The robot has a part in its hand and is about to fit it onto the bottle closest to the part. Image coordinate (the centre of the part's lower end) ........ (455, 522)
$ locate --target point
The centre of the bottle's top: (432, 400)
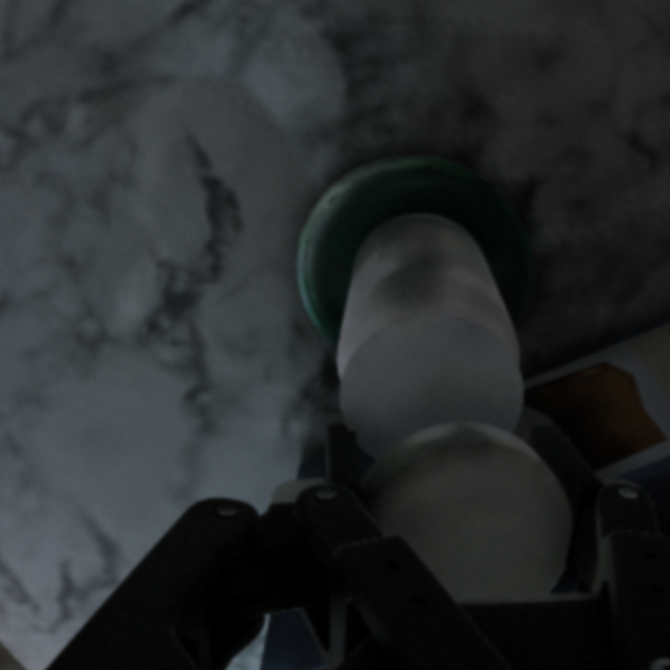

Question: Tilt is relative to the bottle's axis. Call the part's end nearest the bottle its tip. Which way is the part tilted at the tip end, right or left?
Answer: Left
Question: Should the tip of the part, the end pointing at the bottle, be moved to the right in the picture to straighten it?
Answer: Yes
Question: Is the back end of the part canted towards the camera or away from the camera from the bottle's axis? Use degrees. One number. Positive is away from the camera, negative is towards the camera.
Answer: -12.2
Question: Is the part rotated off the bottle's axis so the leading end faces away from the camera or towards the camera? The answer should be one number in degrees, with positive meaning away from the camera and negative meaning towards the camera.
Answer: 12.2
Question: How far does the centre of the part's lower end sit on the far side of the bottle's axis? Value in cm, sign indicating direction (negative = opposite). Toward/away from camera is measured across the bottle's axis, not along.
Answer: 2.38
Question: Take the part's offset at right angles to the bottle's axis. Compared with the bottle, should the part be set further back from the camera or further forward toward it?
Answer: Further forward
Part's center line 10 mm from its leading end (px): (464, 543)
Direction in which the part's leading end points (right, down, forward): [-0.03, -0.35, 0.93]
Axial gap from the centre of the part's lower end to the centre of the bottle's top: 1.63 cm
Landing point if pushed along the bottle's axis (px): (451, 480)
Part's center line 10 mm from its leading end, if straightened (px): (458, 551)
